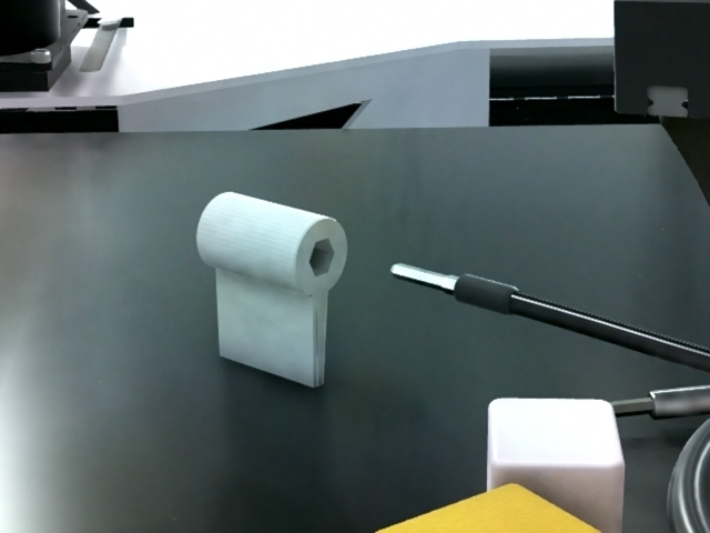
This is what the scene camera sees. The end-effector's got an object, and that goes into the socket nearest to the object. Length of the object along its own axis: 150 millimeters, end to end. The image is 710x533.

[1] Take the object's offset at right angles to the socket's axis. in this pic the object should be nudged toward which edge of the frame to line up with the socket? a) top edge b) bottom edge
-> b

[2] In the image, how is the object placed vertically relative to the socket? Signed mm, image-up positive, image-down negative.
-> +1.8 mm
